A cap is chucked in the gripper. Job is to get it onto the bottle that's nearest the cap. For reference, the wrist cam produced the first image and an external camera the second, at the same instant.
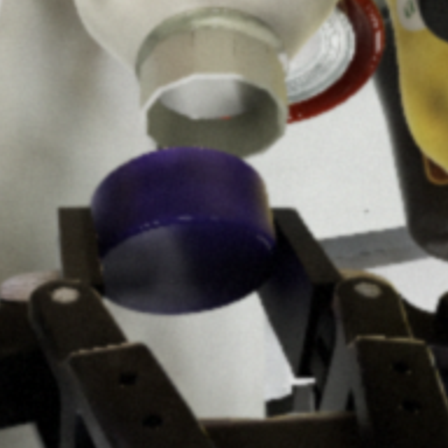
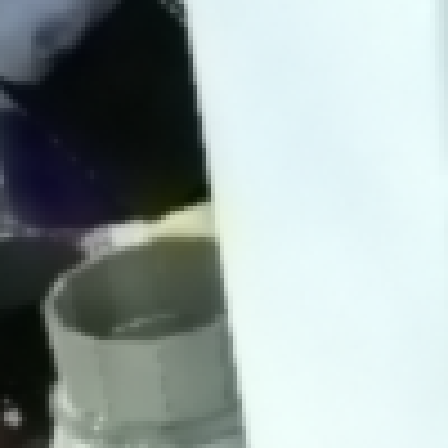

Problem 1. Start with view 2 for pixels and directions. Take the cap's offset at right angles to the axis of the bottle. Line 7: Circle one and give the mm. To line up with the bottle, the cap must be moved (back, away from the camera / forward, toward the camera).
Back, away from the camera, 8.6 mm

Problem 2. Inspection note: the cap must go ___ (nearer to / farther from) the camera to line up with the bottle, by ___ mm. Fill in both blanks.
Farther from, 8.6 mm

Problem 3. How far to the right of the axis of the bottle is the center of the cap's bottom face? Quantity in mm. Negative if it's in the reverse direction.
1.9

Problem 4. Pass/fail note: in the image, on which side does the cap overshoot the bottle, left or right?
Right

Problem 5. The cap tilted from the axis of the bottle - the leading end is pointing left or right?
Right

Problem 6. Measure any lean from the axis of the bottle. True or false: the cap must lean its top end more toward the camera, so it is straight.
True
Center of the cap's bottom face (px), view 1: (177, 204)
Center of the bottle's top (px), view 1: (213, 123)
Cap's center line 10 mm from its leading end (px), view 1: (181, 242)
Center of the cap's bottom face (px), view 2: (149, 176)
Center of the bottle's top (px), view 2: (154, 287)
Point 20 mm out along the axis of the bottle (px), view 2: (135, 172)
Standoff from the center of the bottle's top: 22.5 mm
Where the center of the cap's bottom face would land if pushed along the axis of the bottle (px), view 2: (170, 310)
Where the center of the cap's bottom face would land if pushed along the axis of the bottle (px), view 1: (177, 123)

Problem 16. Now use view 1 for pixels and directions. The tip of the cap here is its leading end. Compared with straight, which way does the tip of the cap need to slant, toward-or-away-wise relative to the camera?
Toward the camera
